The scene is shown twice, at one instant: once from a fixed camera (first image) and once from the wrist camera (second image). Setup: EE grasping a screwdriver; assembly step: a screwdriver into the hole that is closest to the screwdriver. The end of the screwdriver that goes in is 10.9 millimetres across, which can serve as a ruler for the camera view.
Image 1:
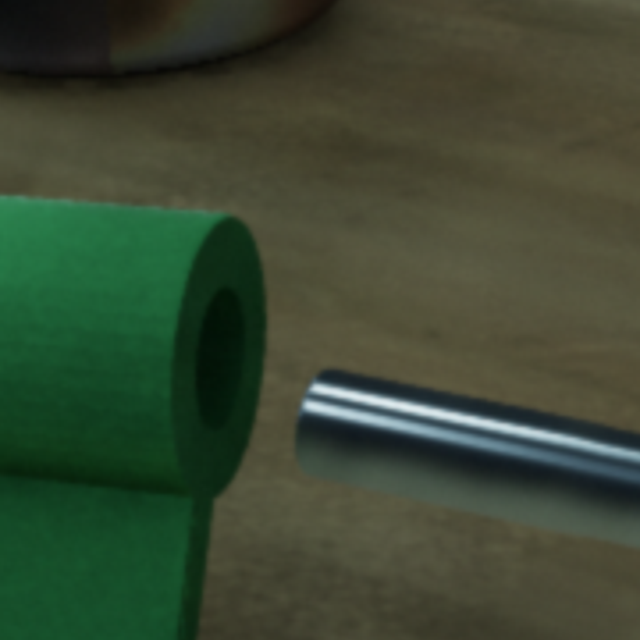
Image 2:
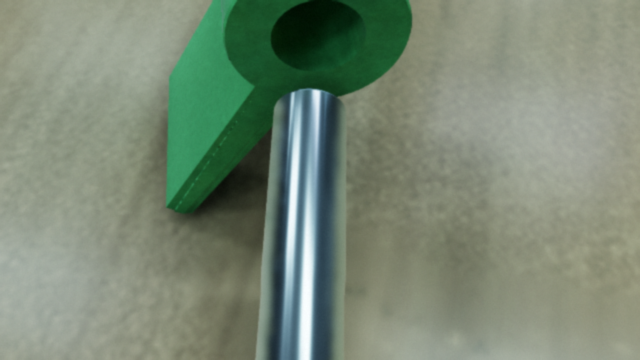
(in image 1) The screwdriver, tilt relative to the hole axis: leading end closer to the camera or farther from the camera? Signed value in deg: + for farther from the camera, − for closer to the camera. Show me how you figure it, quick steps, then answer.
If it were straight, the screwdriver would be seen about 73° from end-on
It's seen about 68° from end-on
Its back end leans 73 - 68 = 5° closer to the camera, so its leading end points farther from the camera
=> 5
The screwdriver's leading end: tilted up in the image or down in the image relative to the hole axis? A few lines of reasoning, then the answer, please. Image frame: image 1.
Leading end at (316, 421)
20 mm back along its center line: (509, 462)
If it were straight, that would be at (517, 443)
The difference has a component of 20.3 px down in the image
At about 10.56 px/mm, that's 20.3 / 10.56 = 1.9 mm
Its back end leans asin(1.9 / 20) = 5° that way, so its leading end points up in the image
=> Up
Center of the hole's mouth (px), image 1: (220, 358)
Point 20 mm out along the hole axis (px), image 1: (416, 378)
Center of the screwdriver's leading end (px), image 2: (310, 110)
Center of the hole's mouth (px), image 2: (318, 37)
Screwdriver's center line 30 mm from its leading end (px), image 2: (303, 299)
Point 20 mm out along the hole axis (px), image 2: (334, 140)
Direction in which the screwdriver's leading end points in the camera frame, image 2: [0.02, -0.84, 0.54]
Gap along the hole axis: 10.4 mm
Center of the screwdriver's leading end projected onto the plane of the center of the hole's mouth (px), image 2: (303, 60)
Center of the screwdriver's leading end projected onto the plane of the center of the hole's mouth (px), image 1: (216, 410)
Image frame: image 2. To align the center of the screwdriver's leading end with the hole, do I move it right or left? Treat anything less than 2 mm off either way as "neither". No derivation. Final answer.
Right
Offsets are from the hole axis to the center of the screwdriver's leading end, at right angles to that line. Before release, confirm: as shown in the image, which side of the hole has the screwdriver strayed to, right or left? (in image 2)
Left
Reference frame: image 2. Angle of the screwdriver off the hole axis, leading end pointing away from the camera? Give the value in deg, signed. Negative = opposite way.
-1
